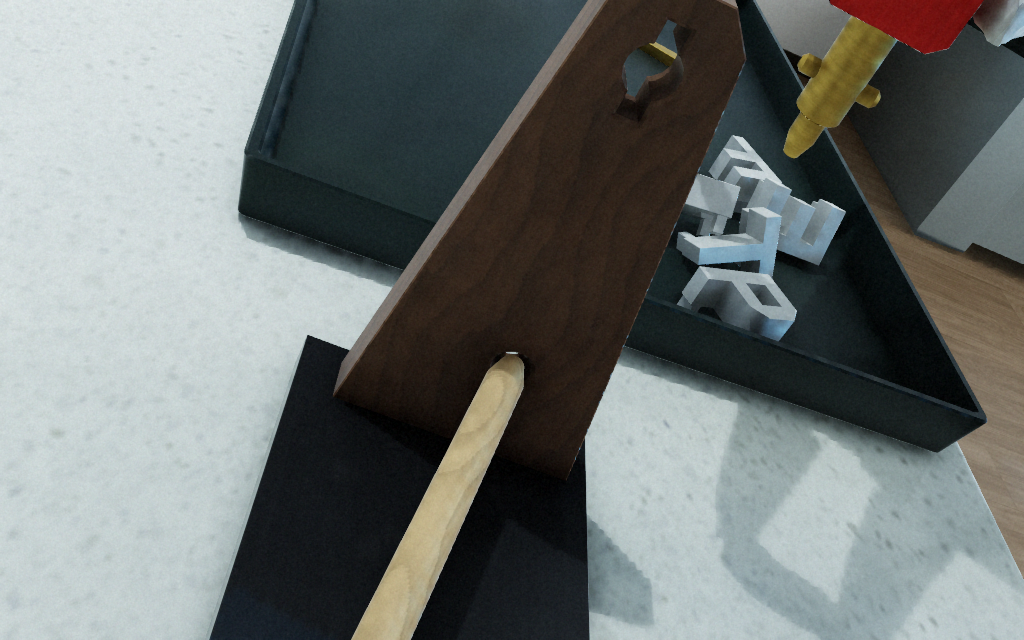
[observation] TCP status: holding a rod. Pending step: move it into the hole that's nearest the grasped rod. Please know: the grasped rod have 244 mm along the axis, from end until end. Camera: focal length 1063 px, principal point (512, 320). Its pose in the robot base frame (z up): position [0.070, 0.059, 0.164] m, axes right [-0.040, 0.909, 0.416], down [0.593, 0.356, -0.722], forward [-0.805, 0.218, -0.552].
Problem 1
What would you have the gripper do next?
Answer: Swing the rod's tail end 13° right and 3° away from the camera, pivoting on its leading end. Move the rod 3.1 mm away from the camera. Then push it straight in.

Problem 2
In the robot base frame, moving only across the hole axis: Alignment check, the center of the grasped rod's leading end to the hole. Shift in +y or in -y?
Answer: +y

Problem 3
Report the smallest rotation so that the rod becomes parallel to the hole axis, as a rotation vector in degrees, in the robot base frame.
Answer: [0, -2, 13]

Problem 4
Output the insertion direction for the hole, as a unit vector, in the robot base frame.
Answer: [-1.00, 0.00, 0.00]

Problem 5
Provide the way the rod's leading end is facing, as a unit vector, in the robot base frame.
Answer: [-0.97, 0.23, 0.04]

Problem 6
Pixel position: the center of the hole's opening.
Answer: (511, 370)

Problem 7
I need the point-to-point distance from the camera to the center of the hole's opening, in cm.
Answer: 22.2 cm

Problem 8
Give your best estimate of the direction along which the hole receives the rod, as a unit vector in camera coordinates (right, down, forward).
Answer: [0.04, -0.59, 0.80]

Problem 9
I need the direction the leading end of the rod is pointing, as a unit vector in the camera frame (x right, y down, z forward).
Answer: [0.27, -0.52, 0.81]

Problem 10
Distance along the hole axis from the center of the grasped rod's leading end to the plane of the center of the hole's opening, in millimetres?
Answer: 2.0 mm

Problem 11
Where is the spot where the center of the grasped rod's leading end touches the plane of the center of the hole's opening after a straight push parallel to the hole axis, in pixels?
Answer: (512, 358)

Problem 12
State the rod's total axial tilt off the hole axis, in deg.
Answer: 14°
